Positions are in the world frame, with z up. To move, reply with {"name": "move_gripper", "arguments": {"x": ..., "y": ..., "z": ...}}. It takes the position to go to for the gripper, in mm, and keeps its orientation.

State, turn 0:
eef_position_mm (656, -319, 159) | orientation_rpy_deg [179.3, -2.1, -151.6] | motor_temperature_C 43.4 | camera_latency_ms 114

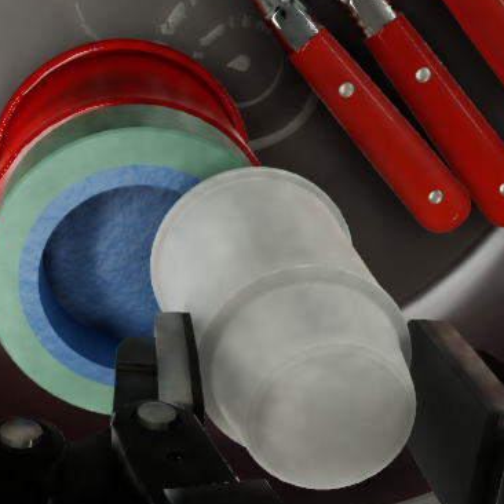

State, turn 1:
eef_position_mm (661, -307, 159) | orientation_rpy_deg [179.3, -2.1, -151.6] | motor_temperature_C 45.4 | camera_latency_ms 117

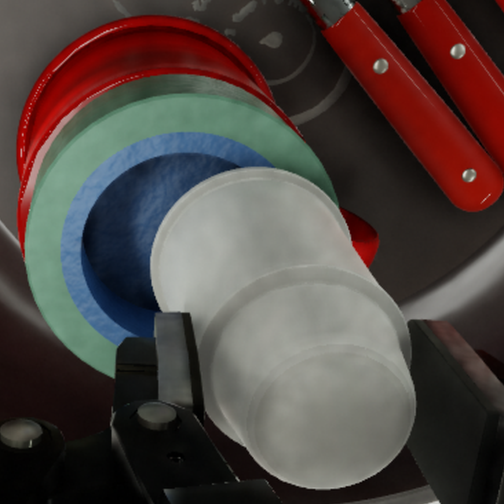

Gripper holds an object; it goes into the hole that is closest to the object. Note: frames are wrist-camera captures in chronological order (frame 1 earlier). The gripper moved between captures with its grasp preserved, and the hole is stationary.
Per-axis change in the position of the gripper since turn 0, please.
(5, 12, 0)
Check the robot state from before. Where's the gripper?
(661, -307, 159)
